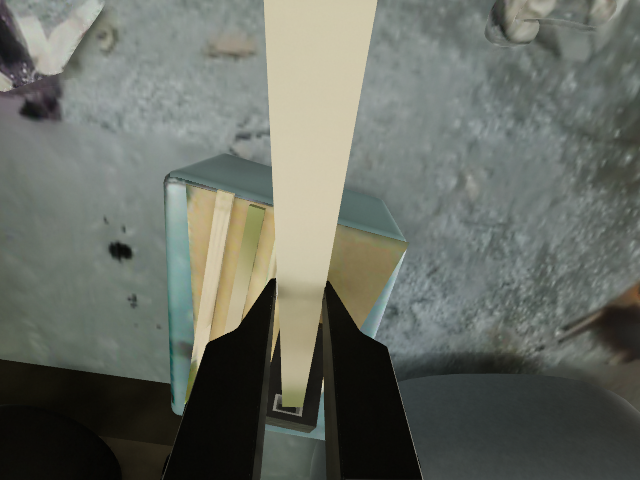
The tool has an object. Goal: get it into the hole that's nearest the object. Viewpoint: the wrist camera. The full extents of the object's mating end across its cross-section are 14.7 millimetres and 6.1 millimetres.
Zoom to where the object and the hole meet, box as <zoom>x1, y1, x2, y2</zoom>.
<zoom>240, 340, 340, 440</zoom>
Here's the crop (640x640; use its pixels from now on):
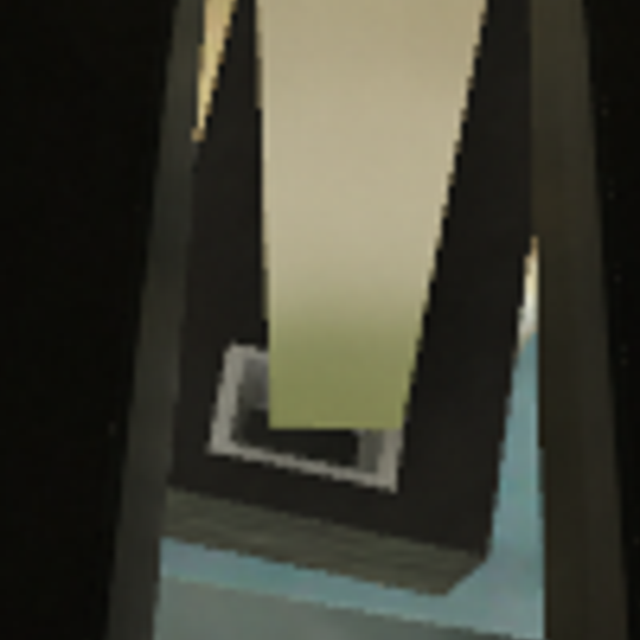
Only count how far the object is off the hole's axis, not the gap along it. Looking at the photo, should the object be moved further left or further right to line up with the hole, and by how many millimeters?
Further left, 2.0 mm
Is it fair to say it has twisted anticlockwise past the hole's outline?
Yes
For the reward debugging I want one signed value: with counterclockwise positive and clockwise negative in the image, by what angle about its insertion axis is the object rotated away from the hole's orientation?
9°
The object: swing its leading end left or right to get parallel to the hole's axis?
left
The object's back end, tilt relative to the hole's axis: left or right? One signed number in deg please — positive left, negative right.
7
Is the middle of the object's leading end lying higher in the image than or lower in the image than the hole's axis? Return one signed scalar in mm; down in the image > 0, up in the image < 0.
-0.3
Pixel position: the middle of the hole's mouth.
[310, 415]
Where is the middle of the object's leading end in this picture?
[336, 400]
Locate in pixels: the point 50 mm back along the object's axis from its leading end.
[345, 277]
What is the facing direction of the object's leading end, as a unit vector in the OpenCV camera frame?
[-0.09, 0.63, 0.77]
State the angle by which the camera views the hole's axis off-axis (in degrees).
13°
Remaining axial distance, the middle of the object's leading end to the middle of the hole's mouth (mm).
Can't tell exactly from nearly end-on: roughly 0 to 25 mm. A side view would help.
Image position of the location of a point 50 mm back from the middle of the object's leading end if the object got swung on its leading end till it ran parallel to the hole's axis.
[410, 279]
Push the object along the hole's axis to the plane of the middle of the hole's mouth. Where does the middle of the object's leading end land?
[327, 413]
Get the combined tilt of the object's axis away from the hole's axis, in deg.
7°
